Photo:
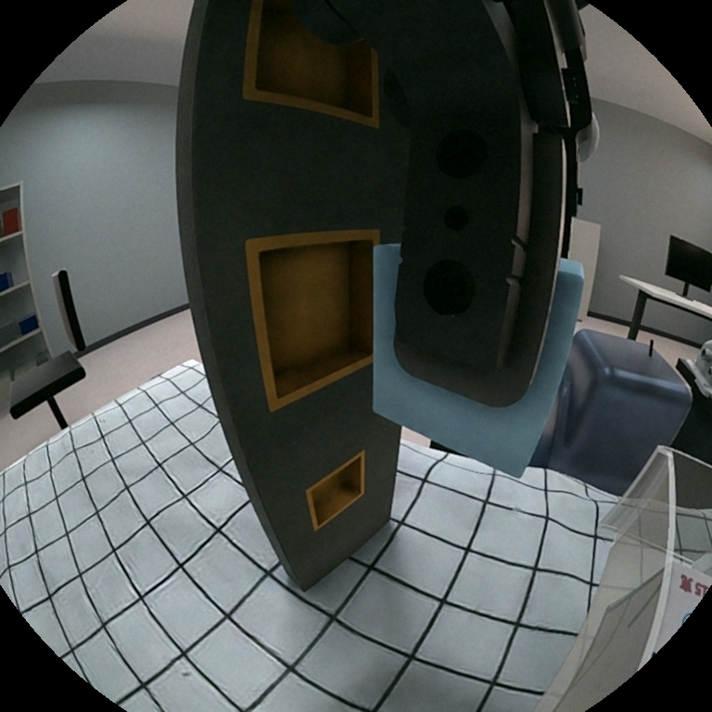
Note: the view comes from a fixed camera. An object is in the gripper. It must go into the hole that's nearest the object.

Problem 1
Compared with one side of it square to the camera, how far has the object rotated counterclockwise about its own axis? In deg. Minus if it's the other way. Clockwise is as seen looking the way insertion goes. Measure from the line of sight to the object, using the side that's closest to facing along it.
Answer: 20
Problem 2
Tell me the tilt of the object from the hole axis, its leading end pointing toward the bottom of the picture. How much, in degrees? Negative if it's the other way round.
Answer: 2
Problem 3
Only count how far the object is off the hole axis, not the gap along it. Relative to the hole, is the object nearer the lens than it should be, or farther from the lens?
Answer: Farther
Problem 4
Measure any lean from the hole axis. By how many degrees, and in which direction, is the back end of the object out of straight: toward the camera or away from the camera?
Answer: 2°, away from the camera
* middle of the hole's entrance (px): (327, 313)
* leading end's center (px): (418, 317)
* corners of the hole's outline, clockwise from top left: (258, 251), (373, 239), (372, 354), (277, 399)
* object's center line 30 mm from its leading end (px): (541, 351)
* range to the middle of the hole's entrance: 8.0 cm
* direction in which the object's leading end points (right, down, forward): [-0.74, -0.28, 0.62]
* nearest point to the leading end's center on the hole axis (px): (395, 335)
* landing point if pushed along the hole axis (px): (350, 298)
